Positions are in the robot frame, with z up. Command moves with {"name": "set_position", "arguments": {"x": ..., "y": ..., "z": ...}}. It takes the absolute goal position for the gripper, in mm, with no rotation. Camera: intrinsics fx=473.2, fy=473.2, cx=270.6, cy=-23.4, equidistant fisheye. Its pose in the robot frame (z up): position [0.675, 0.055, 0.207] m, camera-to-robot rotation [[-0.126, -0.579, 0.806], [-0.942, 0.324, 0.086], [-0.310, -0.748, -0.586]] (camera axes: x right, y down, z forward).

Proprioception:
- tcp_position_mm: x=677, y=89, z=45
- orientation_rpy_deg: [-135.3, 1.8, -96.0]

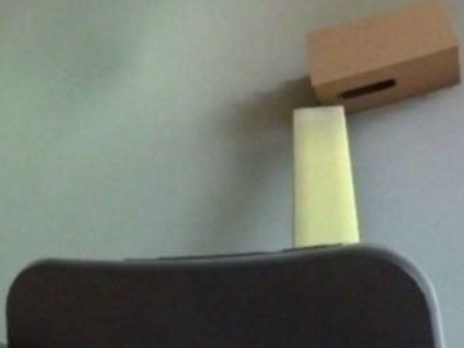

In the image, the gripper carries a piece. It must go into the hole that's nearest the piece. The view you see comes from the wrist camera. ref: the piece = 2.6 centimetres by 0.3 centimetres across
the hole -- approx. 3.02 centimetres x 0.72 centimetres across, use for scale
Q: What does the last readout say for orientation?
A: [-135.3, 1.8, -96.0]

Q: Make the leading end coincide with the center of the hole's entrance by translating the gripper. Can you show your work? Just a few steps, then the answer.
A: Now at x=677, y=89, z=45
Move by x=1, y=-27, z=1
x: 677 + 1 = 678
y: 89 - 27 = 62
z: 45 + 1 = 46
=> {"name": "set_position", "arguments": {"x": 678, "y": 62, "z": 46}}

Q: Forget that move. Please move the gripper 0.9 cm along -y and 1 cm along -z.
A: {"name": "set_position", "arguments": {"x": 677, "y": 80, "z": 35}}
